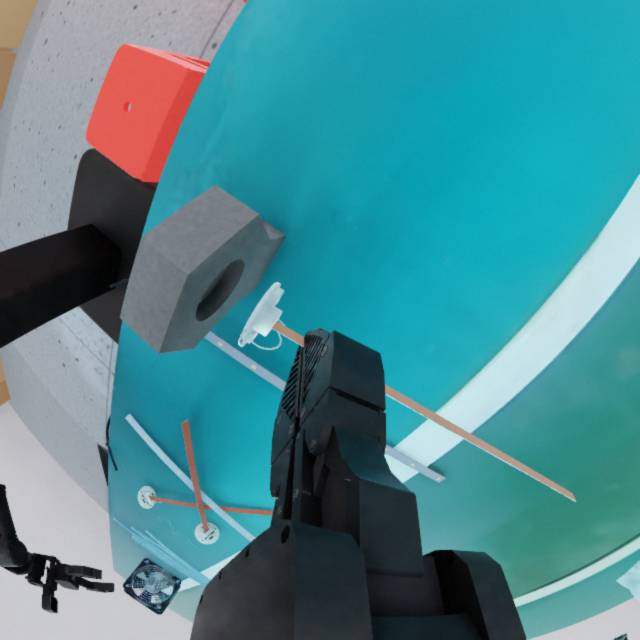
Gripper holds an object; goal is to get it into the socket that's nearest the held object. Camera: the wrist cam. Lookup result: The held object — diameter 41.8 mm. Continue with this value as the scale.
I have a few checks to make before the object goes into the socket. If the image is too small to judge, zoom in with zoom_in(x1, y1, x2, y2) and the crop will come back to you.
zoom_in(130, 160, 490, 520)
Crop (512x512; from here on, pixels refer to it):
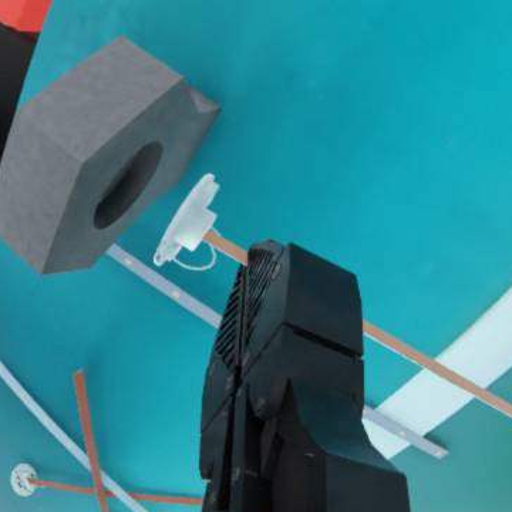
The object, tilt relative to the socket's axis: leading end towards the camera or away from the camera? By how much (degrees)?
Towards, 2°
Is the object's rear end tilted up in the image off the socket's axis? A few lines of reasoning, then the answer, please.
Leading end at (181, 218)
50 mm back along its center line: (289, 283)
If it were straight, that would be at (283, 293)
The difference has a component of 11.3 px up in the image
At about 2.52 px/mm, that's 11.3 / 2.52 = 4.5 mm
Its rear end leans asin(4.5 / 50) = 5° that way, so its leading end points down in the image
So: Yes
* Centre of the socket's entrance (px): (129, 186)
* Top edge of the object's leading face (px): (209, 173)
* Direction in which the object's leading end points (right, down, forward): [-0.85, -0.52, -0.04]
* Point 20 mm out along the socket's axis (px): (167, 215)
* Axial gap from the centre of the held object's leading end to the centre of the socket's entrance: 25.1 mm
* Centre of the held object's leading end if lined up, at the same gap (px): (177, 222)
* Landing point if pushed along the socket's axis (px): (133, 181)
